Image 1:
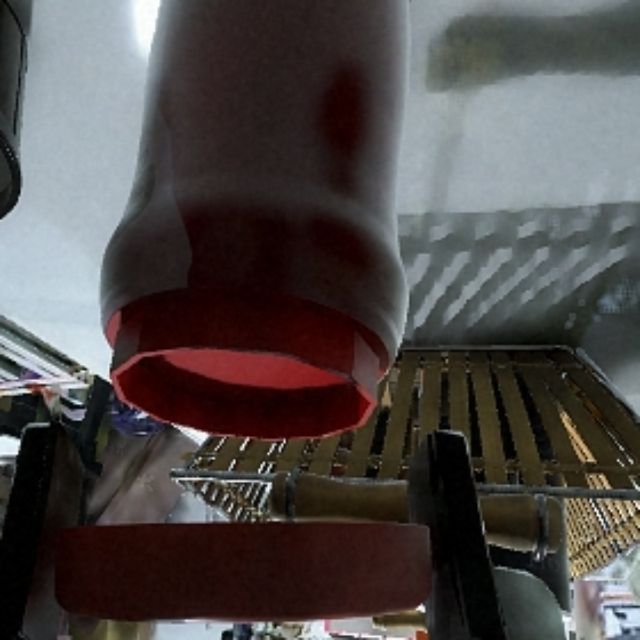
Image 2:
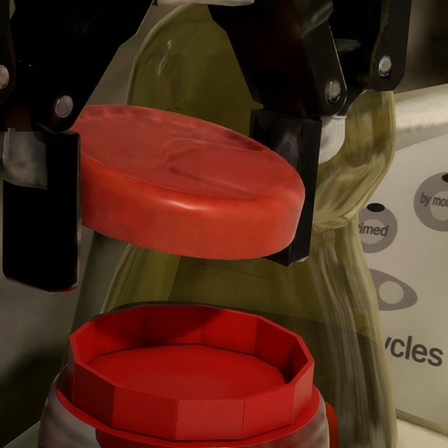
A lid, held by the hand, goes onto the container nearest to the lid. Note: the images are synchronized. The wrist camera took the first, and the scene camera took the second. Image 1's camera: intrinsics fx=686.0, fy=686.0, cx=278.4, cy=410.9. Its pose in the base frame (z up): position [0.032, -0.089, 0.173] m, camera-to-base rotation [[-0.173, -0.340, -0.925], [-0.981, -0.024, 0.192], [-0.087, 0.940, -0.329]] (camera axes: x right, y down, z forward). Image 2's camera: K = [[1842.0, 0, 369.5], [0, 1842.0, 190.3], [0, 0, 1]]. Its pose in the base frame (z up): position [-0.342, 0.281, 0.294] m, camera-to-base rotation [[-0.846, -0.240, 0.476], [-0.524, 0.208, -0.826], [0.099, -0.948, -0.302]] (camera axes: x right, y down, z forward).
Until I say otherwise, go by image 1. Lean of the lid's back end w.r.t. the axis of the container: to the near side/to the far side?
far side
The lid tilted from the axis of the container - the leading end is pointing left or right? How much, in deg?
left, 6 degrees
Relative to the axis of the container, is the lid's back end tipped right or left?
right
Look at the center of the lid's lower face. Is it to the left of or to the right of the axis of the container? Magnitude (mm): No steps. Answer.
right, 3.1 mm
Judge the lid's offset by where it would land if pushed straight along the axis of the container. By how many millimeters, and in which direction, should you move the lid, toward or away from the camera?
18.3 mm away from the camera
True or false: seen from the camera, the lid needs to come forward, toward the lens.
False
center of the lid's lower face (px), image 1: [245, 528]
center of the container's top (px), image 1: [243, 402]
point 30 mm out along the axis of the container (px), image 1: [228, 537]
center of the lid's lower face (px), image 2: [163, 202]
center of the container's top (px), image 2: [191, 348]
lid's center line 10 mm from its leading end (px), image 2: [173, 164]
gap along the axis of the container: 30.6 mm
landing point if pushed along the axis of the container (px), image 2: [155, 320]
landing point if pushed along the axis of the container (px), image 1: [261, 372]
